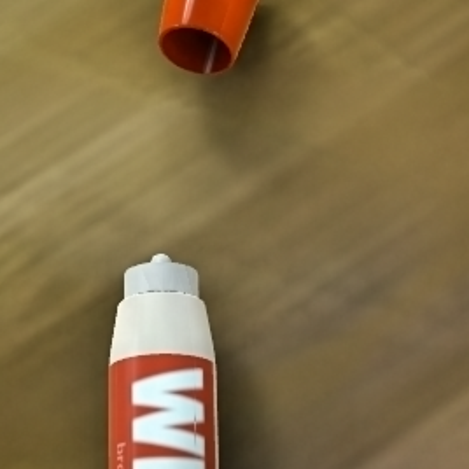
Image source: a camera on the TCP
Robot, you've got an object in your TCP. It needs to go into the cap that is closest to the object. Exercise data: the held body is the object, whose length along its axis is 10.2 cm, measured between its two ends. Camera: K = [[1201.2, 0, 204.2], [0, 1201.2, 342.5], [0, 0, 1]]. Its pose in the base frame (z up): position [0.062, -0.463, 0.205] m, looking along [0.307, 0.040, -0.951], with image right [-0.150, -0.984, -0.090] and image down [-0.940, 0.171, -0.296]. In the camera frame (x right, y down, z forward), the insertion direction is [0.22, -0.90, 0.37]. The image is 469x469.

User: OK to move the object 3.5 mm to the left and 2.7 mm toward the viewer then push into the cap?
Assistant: Not yet. Swing the object's tail end 15° to the left and 4° toward the viewer, pivoting on its leading end. Then make that move, and slide it straight in.
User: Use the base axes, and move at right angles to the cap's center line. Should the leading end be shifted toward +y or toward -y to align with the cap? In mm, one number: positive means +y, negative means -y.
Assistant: +2.5
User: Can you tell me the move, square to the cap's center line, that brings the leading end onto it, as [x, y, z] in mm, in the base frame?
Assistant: [1.4, 2.5, 3.4]
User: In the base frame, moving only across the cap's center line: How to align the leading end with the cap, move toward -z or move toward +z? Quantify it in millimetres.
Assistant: 3.4 mm +z
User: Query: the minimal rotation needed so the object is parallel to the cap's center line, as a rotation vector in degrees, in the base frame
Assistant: [1, 7, -14]
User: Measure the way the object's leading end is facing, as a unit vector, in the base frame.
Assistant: [0.99, -0.13, 0.01]
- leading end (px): (160, 254)
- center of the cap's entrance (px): (196, 51)
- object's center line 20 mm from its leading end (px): (162, 365)
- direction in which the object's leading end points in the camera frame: [-0.02, -0.96, 0.28]
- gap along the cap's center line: 40.3 mm
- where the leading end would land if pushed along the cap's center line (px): (212, 64)
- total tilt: 15°
